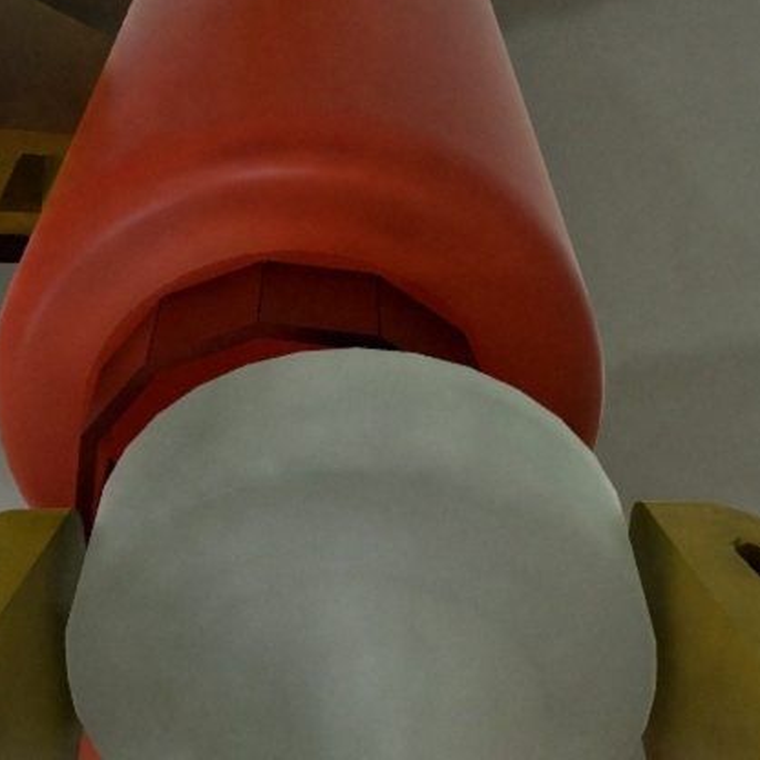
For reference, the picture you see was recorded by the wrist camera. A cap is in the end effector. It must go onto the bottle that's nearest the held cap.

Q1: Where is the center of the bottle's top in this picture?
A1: (291, 511)

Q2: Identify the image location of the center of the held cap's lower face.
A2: (358, 558)

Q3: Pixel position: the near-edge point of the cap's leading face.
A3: (362, 337)

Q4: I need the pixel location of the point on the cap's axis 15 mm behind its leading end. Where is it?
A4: (357, 730)

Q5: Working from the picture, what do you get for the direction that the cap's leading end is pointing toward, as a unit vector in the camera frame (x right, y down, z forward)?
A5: [0.05, -0.39, 0.92]

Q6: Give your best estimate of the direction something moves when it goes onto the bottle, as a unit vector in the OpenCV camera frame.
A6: [0.02, -0.38, 0.92]

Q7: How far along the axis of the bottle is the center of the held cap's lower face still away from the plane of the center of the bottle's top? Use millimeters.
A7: 3 mm

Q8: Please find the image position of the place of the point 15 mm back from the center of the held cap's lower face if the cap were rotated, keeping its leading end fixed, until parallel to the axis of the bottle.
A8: (363, 729)

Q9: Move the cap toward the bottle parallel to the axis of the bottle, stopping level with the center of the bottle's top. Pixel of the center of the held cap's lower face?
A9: (357, 526)

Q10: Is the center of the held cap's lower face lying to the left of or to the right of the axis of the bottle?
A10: right

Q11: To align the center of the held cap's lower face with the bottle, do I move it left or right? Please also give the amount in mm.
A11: left, 5 mm

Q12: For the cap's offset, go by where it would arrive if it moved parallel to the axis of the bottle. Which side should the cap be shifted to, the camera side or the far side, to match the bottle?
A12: The camera side, 1 mm.

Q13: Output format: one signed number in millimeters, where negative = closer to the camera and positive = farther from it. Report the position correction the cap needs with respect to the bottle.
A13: -1

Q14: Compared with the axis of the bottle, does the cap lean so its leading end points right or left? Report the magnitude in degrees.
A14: right, 2 deg

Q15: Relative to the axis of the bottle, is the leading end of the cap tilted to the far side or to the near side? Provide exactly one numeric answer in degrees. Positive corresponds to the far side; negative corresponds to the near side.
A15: -1
